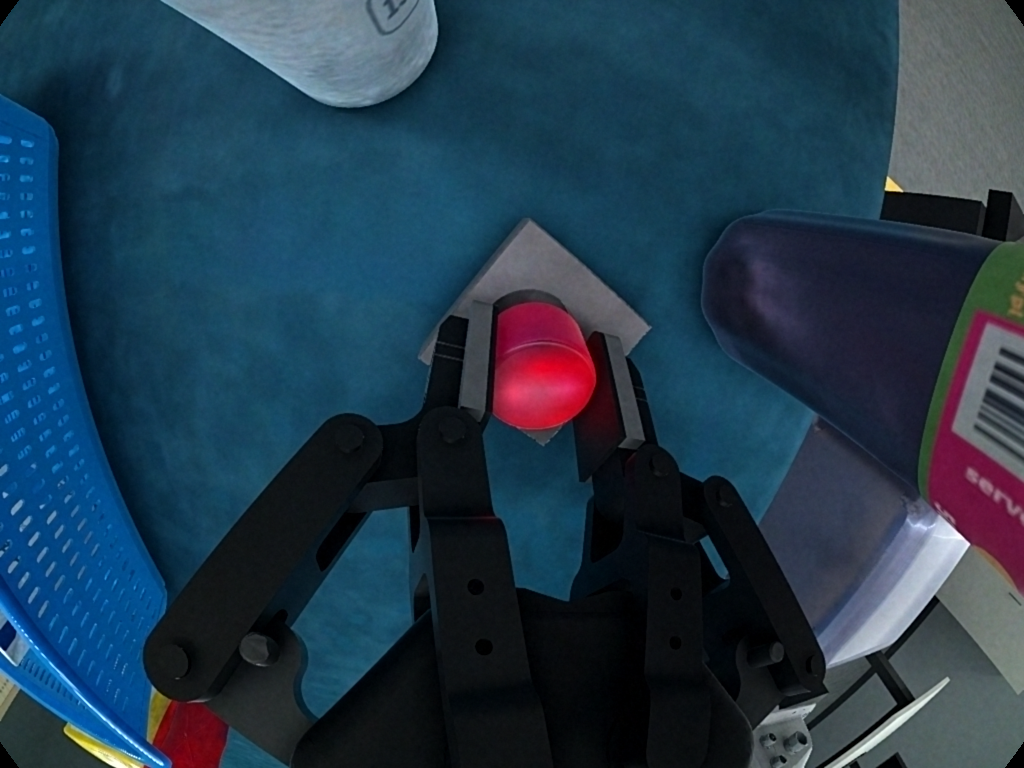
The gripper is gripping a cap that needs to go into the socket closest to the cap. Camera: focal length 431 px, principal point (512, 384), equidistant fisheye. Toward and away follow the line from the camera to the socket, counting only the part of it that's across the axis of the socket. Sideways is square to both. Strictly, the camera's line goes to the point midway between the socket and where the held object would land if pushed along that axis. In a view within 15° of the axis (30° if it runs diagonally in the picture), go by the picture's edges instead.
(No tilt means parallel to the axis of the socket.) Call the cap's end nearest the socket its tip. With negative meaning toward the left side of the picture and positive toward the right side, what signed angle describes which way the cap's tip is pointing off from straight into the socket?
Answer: +7°

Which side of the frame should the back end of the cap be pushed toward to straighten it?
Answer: Right

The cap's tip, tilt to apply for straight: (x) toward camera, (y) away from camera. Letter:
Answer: y
